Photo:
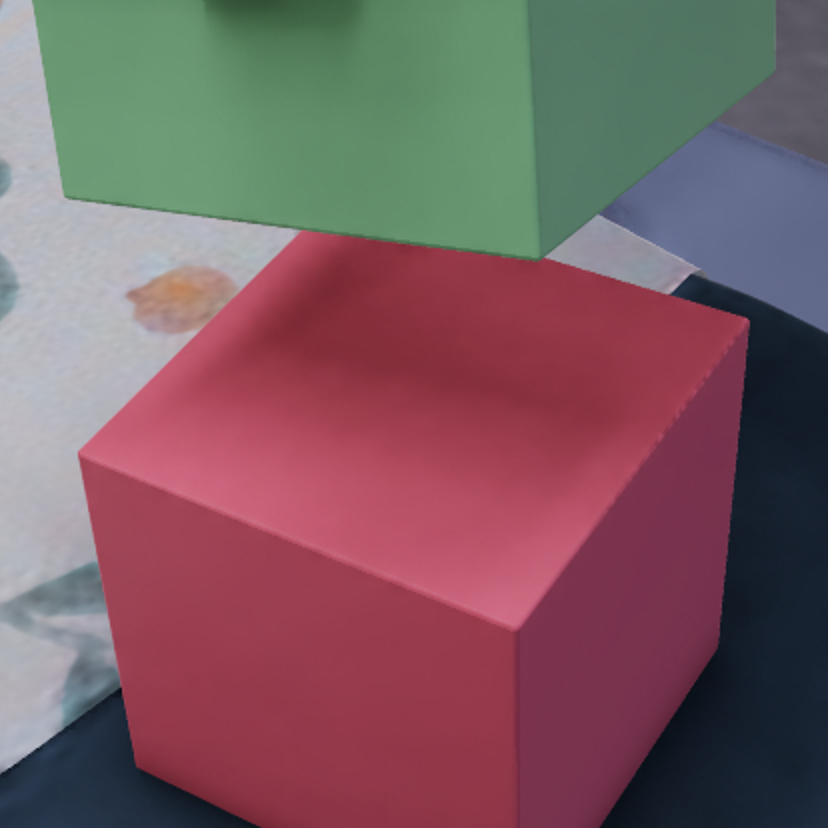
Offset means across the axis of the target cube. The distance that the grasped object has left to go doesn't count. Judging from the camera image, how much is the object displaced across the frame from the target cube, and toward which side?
2 mm toward the right
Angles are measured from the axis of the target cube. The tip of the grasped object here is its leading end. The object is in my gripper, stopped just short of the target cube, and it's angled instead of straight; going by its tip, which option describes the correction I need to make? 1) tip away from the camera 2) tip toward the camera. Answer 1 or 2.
1
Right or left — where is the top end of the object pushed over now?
It is pushed over to the left.
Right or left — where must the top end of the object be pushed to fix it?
It must be pushed to the right.
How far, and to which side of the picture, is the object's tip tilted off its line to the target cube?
3° to the right
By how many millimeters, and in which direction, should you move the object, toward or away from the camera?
10 mm toward the camera
